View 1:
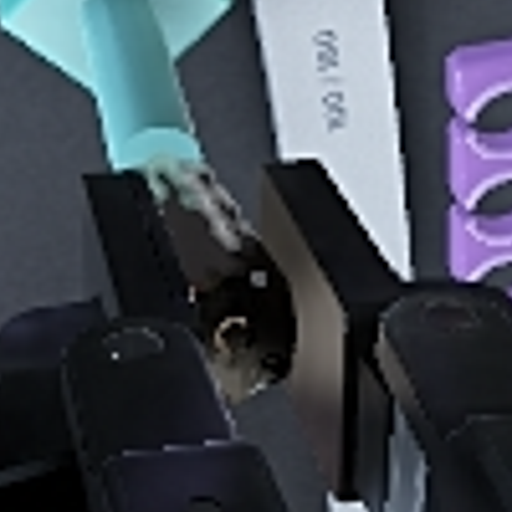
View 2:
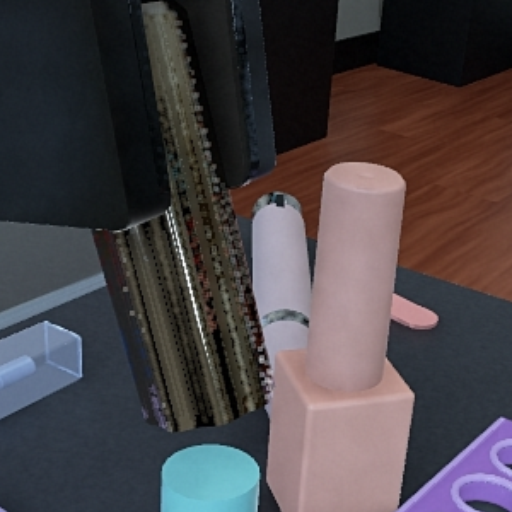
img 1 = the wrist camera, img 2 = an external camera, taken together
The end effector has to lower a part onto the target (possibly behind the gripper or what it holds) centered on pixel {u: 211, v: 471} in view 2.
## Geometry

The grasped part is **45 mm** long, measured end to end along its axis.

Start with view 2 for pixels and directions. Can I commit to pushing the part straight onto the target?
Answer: No. Swing the part's rear end 15° to the right and 12° toward the viewer, pivoting on its leading end. Then push it straight on.
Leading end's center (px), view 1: (166, 209)
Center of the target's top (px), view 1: (157, 165)
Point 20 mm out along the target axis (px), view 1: (181, 257)
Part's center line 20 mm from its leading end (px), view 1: (193, 259)
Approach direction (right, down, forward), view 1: [-0.03, -0.68, 0.73]
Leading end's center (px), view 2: (212, 403)
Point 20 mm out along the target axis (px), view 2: (217, 328)
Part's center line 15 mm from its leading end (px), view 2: (180, 283)
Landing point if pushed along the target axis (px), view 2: (209, 473)
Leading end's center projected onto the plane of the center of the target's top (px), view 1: (154, 165)
